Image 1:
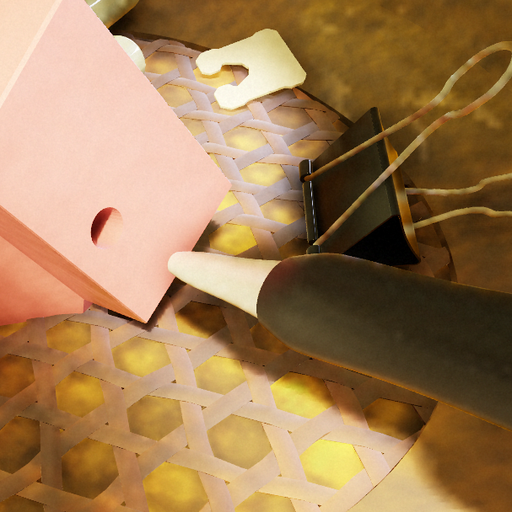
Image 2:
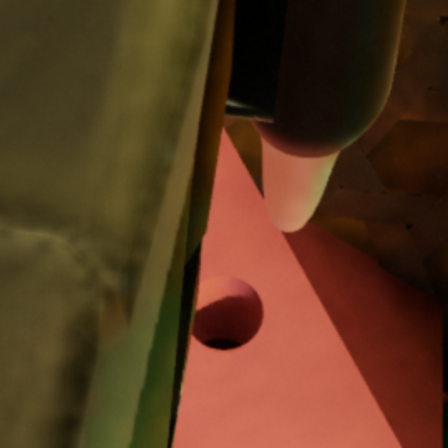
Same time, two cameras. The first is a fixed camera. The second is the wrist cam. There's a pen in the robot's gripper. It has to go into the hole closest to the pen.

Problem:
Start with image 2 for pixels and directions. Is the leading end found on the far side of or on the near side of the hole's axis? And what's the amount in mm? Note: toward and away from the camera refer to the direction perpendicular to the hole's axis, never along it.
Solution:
0.5 mm to the near side

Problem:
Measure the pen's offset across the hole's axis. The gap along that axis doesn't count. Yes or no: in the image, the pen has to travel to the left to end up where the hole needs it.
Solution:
Yes

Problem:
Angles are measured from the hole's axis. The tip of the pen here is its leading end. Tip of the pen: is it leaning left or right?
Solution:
Left.
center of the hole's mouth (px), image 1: (107, 228)
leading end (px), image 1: (174, 262)
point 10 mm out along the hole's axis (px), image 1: (150, 238)
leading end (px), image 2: (287, 216)
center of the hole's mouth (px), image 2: (224, 312)
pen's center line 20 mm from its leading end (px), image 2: (311, 85)
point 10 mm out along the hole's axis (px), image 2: (226, 260)
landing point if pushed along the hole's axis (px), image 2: (276, 322)
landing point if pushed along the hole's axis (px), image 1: (85, 239)

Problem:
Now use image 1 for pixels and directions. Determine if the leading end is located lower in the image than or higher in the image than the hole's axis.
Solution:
lower

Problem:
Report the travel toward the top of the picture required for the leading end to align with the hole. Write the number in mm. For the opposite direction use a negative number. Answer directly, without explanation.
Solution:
2.4
